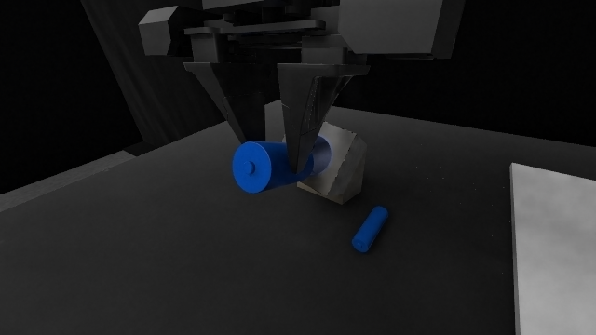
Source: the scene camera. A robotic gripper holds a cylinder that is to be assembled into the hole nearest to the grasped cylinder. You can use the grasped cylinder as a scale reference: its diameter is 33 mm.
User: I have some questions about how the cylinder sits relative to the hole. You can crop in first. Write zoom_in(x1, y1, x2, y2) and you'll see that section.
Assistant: zoom_in(230, 70, 390, 230)
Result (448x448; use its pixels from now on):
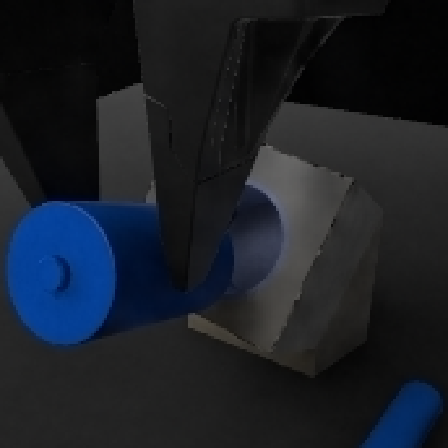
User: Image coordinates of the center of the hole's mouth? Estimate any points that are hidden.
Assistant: (228, 238)
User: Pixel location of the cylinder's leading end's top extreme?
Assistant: (196, 205)
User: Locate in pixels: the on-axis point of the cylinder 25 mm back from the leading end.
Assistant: (140, 264)
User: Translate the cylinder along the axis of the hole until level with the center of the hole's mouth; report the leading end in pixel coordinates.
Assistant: (197, 261)
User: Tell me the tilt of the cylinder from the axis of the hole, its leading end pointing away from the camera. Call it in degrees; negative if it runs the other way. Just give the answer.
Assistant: -3
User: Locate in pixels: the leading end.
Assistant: (186, 259)
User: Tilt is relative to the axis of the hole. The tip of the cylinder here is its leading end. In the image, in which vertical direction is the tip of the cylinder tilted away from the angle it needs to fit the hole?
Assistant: Up
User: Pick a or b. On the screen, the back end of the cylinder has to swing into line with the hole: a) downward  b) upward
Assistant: b
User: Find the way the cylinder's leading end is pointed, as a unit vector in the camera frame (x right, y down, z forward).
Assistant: [0.50, -0.08, 0.86]
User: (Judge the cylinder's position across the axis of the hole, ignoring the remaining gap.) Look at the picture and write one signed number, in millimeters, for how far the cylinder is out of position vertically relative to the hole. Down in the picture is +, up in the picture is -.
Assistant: +10 mm
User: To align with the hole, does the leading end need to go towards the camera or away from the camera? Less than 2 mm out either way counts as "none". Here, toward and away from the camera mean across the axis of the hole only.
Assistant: Towards
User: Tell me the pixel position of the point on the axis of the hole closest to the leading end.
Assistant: (218, 234)
